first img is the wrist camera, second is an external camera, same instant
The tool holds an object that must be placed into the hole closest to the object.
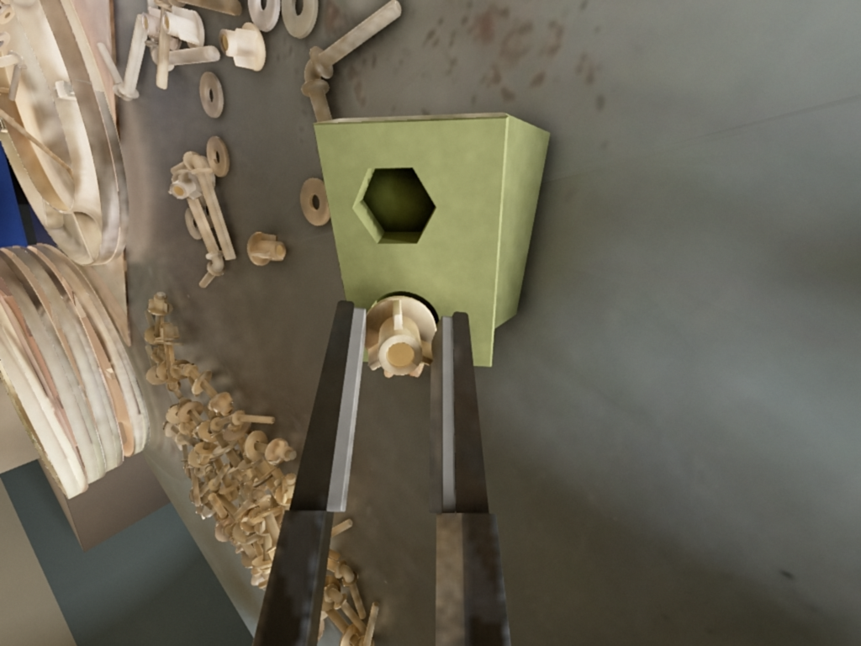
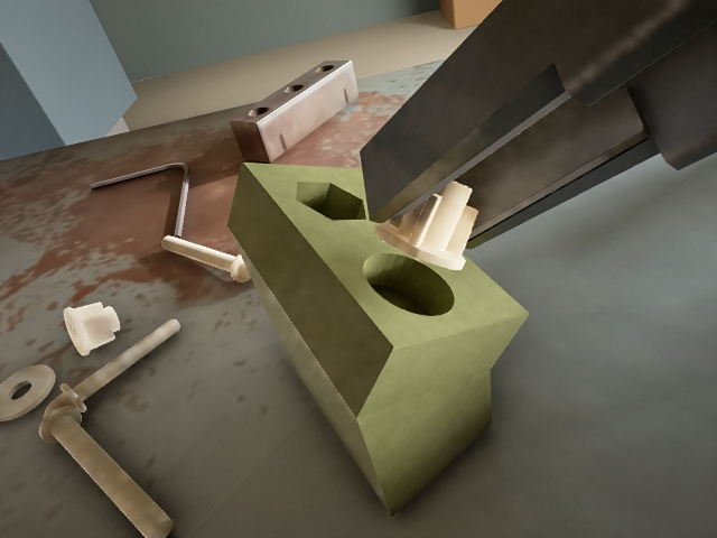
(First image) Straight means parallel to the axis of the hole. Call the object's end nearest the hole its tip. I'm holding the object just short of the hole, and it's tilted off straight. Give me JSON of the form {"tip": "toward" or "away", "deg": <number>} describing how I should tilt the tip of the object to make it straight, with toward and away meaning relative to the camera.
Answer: {"tip": "toward", "deg": 15}

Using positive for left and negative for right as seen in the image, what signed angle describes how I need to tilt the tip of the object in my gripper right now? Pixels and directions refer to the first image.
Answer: -8°

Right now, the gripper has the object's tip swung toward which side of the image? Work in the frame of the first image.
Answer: Left

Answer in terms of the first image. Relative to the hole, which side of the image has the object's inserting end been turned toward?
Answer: Left

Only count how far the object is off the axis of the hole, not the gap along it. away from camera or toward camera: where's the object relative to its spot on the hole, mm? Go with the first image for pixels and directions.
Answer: toward camera, 2 mm

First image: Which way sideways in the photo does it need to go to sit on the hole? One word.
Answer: right
